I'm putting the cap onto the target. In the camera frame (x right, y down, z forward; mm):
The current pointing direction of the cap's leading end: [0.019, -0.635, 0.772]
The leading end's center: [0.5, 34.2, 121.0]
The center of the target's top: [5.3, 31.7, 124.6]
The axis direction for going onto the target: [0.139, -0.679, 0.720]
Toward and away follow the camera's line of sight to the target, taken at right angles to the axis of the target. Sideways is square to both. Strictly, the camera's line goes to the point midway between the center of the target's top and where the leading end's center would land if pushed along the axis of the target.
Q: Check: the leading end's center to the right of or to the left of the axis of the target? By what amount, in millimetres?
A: left, 4.2 mm
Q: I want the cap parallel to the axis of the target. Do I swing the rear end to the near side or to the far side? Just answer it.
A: far side
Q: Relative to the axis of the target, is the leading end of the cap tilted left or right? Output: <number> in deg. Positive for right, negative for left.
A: -7
